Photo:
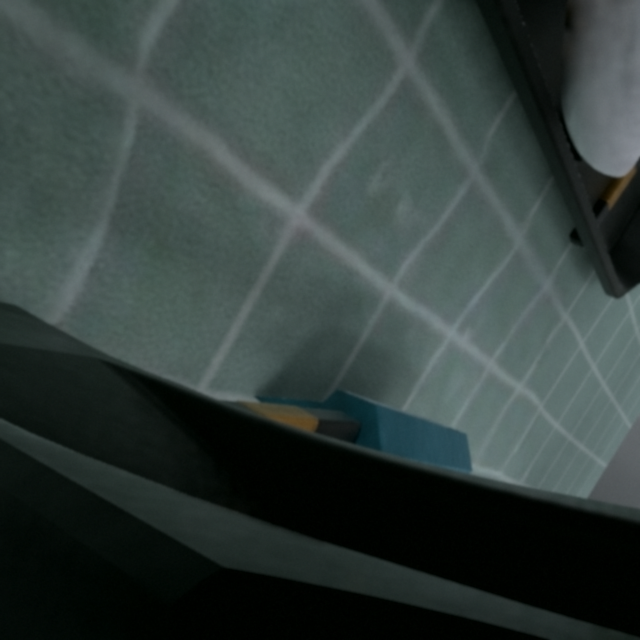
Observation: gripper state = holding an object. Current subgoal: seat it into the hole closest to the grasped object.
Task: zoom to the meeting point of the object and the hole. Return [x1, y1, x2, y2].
[320, 370, 430, 480]
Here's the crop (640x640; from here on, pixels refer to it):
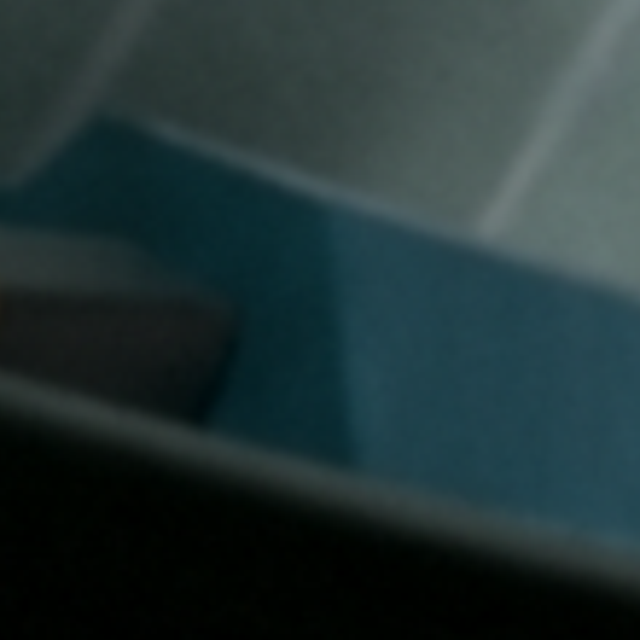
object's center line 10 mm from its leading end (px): (7, 350)
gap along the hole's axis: 0.34 cm

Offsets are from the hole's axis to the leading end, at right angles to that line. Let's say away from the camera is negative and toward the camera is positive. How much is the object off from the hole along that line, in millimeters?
+2.5 mm
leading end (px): (147, 356)

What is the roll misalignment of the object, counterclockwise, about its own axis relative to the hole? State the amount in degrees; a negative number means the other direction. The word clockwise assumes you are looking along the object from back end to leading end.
-6.4

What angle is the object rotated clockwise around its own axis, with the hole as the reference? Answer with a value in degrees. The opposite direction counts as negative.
+6.4

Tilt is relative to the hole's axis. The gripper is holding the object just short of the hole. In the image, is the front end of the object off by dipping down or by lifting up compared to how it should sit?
up

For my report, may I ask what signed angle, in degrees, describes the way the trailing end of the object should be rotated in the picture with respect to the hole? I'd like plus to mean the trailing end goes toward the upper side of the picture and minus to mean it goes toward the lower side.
+4.5°

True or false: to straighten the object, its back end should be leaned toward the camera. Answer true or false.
false
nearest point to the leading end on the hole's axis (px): (78, 371)
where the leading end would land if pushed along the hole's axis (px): (192, 367)

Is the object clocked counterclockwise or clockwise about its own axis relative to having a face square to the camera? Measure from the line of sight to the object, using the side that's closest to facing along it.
clockwise
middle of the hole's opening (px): (124, 381)
